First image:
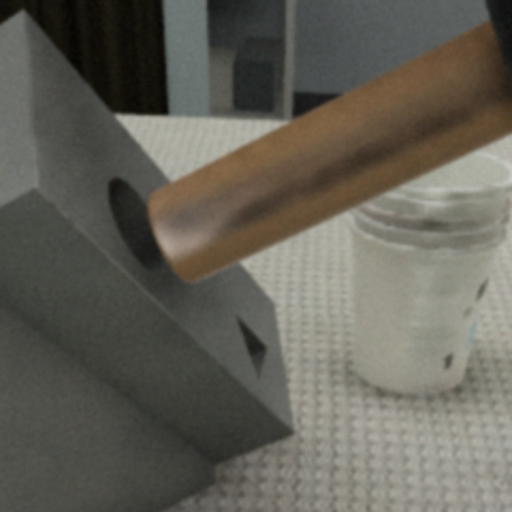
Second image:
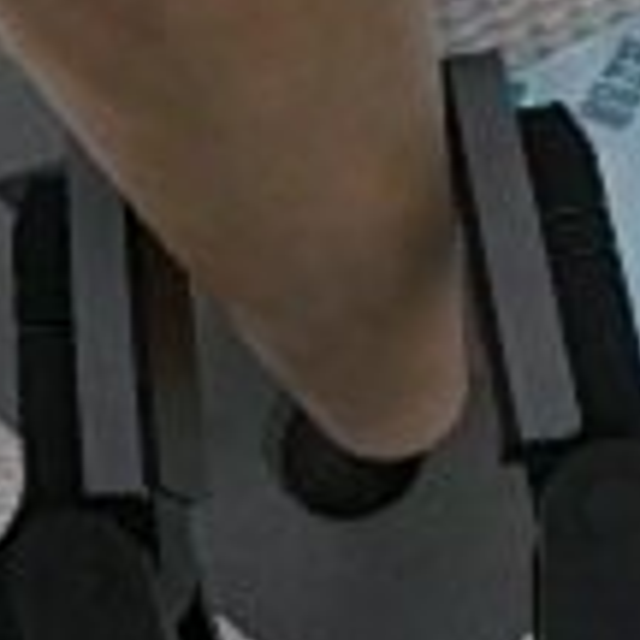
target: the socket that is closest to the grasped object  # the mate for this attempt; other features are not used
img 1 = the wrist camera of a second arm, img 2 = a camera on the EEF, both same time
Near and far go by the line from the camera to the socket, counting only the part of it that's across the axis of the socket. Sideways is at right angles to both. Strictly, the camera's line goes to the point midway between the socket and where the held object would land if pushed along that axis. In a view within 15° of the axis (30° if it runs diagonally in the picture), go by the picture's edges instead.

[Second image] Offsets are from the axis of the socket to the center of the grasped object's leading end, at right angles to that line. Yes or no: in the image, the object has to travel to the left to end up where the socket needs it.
Yes
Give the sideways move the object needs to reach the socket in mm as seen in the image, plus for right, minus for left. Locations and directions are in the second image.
-9 mm
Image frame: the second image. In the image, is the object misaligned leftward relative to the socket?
No
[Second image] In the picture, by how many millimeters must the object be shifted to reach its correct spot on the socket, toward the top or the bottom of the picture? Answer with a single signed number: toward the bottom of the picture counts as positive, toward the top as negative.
+9 mm
